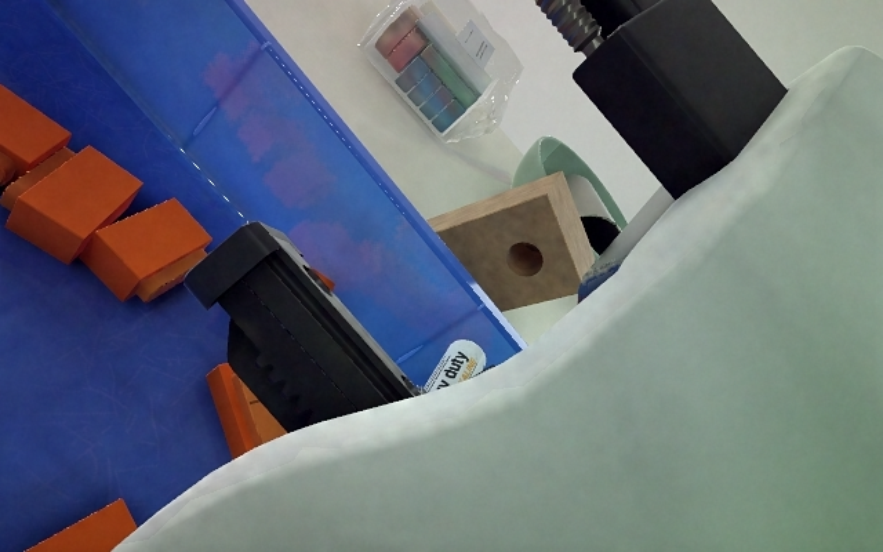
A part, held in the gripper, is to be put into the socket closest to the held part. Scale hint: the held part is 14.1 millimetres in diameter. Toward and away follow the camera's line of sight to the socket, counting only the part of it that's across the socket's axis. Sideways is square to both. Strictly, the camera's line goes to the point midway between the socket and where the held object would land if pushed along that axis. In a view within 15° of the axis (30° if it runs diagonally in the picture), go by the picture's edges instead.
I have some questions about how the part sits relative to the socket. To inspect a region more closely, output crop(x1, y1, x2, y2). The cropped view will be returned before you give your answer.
crop(420, 210, 630, 420)
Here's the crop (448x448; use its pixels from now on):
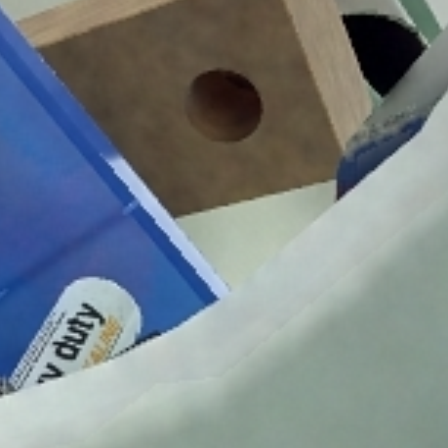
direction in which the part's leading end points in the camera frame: [0.37, -0.47, 0.80]
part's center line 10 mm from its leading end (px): (81, 348)
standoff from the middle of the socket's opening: 70 mm
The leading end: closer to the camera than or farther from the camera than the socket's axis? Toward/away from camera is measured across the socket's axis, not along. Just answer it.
farther
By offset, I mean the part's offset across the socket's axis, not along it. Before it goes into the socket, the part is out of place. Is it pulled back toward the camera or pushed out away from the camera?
Pushed out
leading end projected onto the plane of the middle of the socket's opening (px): (204, 135)
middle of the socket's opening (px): (222, 106)
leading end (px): (102, 311)
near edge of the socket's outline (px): (241, 74)
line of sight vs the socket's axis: 26 degrees
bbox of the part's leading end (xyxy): [62, 275, 143, 345]
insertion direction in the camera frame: [0.36, -0.41, 0.84]
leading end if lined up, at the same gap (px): (124, 276)
